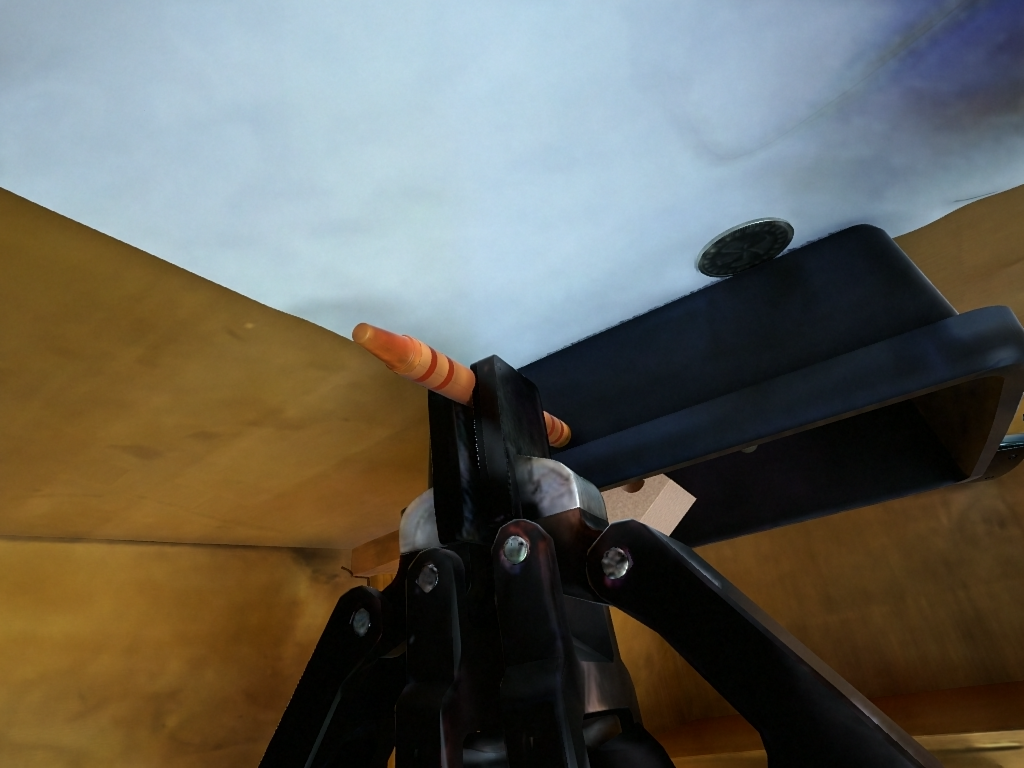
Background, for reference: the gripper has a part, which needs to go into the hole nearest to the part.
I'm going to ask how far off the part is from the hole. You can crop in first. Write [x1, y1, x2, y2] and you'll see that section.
[480, 380, 650, 550]
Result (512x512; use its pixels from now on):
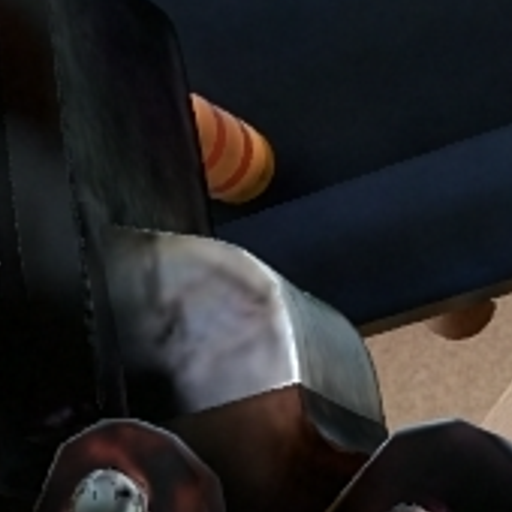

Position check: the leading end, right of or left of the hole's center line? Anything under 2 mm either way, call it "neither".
neither

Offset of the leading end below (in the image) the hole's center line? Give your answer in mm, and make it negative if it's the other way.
-1

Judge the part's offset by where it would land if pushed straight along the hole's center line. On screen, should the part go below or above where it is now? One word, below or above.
below

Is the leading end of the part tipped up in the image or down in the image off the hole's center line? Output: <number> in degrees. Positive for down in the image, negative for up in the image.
-2

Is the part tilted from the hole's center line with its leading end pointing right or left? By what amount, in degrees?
Right, 1°

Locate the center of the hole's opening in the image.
[455, 299]

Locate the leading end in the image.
[239, 166]

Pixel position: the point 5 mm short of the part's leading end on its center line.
[218, 155]

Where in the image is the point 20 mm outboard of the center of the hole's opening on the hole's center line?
[404, 267]

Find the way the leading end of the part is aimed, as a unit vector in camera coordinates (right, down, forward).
[0.47, 0.28, 0.83]

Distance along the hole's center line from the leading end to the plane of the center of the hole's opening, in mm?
65 mm

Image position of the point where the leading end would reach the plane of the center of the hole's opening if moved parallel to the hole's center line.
[443, 293]

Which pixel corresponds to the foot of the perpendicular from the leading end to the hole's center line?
[254, 173]

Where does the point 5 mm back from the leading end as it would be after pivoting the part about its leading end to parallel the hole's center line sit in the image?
[218, 153]
